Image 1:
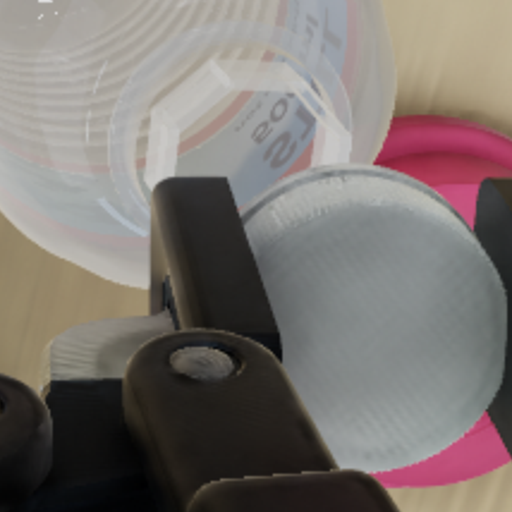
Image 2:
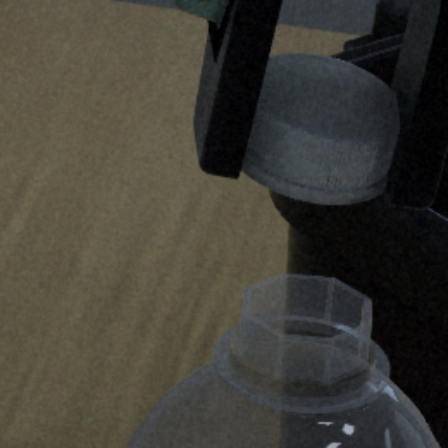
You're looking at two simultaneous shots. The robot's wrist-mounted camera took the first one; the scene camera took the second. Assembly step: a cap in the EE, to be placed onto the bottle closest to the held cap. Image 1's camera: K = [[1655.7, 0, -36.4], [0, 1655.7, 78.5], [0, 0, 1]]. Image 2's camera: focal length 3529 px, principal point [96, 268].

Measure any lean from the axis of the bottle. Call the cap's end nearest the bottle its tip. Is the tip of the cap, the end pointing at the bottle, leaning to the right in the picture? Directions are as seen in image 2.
No
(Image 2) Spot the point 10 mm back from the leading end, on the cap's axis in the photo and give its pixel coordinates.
[321, 106]
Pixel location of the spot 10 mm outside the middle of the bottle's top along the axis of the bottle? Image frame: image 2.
[312, 256]
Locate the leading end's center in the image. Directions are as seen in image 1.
[343, 299]
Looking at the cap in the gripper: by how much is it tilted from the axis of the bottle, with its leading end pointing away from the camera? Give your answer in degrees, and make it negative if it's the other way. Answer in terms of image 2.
4
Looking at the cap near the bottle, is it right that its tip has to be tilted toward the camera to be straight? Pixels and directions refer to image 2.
Yes
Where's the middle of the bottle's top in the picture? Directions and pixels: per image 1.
[255, 170]
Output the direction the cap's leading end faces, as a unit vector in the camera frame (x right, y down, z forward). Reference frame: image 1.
[0.03, -0.19, 0.98]
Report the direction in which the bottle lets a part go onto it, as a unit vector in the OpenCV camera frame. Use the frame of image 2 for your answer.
[-0.06, 0.87, 0.50]
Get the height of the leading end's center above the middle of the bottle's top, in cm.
2.62
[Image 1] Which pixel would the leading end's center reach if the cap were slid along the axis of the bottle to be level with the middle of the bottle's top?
[270, 211]
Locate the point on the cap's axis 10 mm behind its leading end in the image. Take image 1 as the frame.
[363, 333]
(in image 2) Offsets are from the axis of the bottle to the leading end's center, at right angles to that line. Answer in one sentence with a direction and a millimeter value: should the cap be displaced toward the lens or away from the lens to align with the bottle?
It should be displaced 4.8 mm toward the lens.
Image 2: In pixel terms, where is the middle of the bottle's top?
[307, 306]
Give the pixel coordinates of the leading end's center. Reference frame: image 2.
[307, 156]
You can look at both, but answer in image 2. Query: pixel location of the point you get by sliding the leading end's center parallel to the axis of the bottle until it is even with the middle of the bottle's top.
[293, 291]
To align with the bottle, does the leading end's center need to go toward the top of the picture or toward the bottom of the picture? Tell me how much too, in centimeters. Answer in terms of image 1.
0.51 cm up
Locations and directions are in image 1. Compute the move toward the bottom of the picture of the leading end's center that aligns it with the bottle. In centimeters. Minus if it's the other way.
-0.51
